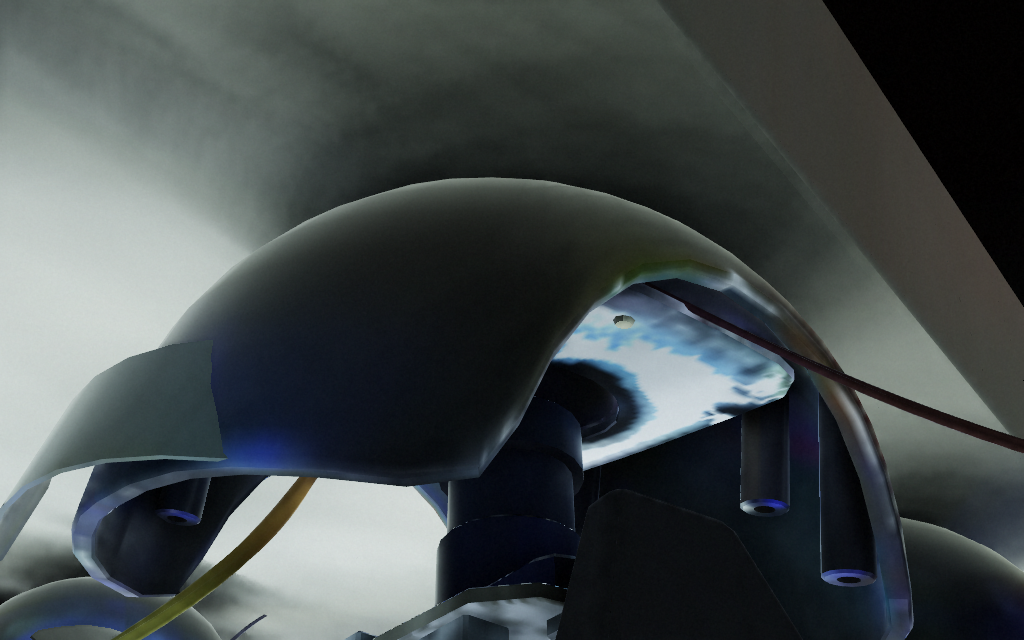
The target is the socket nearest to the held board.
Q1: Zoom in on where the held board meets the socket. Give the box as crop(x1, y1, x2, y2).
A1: crop(270, 160, 750, 640)
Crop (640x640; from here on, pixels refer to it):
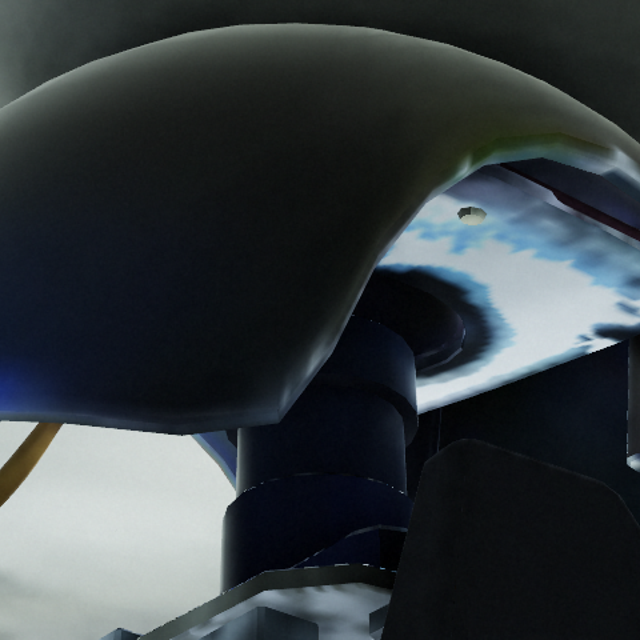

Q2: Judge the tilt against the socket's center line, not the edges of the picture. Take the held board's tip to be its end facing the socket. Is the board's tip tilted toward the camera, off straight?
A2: No.

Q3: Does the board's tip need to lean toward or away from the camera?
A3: It needs to lean toward the camera.

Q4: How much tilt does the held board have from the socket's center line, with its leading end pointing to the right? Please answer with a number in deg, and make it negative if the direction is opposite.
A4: -6

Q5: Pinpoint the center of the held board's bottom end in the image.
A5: (320, 362)

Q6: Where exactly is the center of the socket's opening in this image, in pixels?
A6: (327, 326)

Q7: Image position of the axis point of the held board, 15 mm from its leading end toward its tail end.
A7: (321, 520)

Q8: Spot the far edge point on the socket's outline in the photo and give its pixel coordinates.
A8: (321, 376)

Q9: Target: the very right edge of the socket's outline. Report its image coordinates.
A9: (464, 342)

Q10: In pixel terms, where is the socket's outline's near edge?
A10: (334, 267)

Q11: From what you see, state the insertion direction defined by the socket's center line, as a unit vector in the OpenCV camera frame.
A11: [0.11, -0.88, 0.46]

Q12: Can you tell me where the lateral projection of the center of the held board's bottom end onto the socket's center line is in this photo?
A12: (323, 361)

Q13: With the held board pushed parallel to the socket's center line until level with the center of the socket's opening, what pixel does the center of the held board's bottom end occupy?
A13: (324, 326)
